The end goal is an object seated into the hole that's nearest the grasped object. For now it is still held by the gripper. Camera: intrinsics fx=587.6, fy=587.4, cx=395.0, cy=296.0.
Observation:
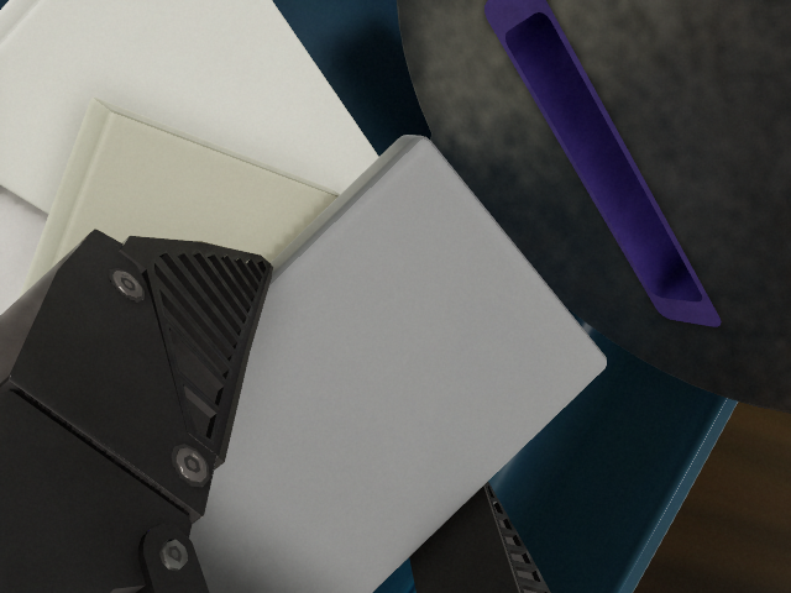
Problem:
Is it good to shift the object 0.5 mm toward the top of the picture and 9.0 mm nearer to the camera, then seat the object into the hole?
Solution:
No. Tilt the object's tail end 3.1° toward the top of the picture and 12.2° nearer to the camera, pivoting on its leading end. Twist it 5.3° anticlockwise, as seen from its tail end. Then make that move, and push it straight in.
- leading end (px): (515, 253)
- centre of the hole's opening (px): (606, 172)
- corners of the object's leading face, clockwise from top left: (406, 130), (426, 131), (613, 363), (580, 342)
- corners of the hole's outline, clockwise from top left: (501, 35), (543, 7), (706, 303), (653, 296)
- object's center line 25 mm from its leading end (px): (443, 322)
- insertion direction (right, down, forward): [0.75, -0.63, 0.20]
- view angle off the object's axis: 79.0°
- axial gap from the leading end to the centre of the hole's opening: 27.8 mm
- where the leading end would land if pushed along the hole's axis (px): (591, 187)
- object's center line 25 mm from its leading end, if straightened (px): (441, 316)
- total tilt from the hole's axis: 12.6°
